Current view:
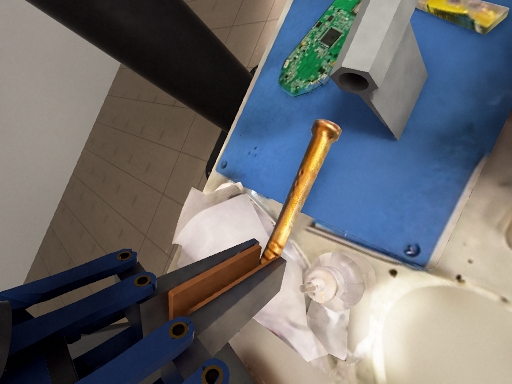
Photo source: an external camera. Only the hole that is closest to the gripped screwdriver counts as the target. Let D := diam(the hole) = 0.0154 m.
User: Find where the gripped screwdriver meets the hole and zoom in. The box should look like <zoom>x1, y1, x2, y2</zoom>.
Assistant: <zoom>240, 60, 430, 250</zoom>
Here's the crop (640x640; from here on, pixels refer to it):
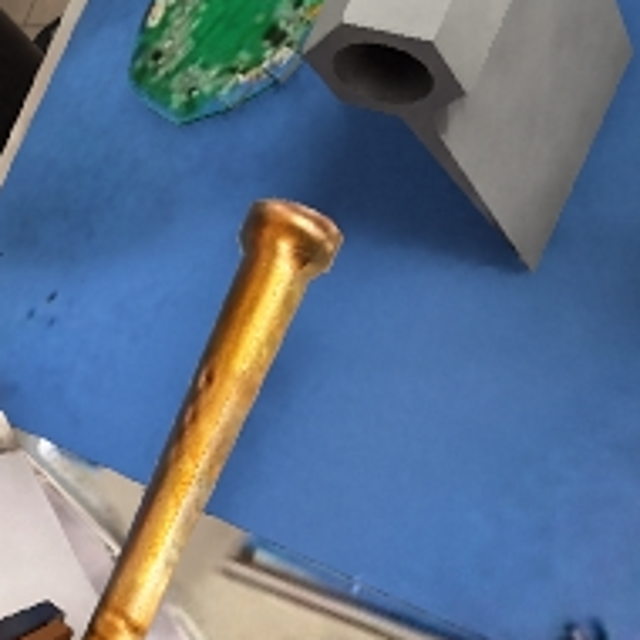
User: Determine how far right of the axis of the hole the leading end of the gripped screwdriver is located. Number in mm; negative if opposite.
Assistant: -3
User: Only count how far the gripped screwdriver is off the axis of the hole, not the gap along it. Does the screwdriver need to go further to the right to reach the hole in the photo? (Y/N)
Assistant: Y
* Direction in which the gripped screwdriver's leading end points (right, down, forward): [0.38, -0.92, -0.13]
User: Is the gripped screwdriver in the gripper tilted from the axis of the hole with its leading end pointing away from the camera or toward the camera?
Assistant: Toward
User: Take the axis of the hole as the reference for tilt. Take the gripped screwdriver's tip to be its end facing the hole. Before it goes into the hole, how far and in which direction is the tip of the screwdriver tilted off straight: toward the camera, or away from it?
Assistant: 7.0° toward the camera
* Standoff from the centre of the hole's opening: 24 mm
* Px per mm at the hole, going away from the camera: 3.6
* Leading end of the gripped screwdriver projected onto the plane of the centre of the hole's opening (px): (364, 68)
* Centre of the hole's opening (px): (381, 74)
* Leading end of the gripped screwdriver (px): (299, 213)
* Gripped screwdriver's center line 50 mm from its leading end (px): (169, 509)
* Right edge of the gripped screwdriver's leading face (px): (347, 230)
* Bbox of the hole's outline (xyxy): [332, 42, 433, 103]
